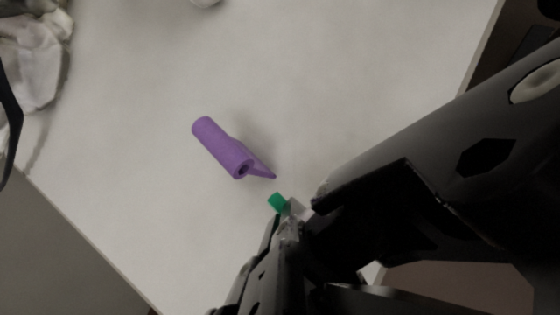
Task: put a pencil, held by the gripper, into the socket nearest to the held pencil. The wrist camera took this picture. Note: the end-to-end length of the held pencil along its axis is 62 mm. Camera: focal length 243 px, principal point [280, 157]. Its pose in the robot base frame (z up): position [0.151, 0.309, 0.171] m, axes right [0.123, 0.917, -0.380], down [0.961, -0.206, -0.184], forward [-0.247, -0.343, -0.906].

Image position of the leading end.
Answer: [271, 196]

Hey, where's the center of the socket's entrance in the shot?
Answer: [243, 169]

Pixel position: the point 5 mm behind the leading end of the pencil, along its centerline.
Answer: [278, 203]

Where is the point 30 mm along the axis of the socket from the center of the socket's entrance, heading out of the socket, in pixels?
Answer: [277, 204]

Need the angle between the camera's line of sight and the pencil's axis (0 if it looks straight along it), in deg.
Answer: 77

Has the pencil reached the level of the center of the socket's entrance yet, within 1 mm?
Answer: No

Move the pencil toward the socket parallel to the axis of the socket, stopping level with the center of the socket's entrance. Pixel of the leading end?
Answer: [239, 163]

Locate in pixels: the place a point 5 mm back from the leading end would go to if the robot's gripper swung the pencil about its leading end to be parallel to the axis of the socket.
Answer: [278, 203]

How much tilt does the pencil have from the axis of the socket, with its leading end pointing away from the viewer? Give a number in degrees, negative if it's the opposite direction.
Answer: -6

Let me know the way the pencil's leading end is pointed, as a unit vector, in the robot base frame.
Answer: [-0.79, -0.60, 0.11]

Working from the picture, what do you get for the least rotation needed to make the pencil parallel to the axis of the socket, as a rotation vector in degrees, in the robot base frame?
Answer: [4, -5, 2]

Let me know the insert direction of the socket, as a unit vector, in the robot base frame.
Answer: [-0.78, -0.63, 0.00]

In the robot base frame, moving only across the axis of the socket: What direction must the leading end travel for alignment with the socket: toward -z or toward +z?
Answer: -z

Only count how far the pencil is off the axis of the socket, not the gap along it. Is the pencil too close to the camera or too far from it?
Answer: Too close

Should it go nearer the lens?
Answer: No
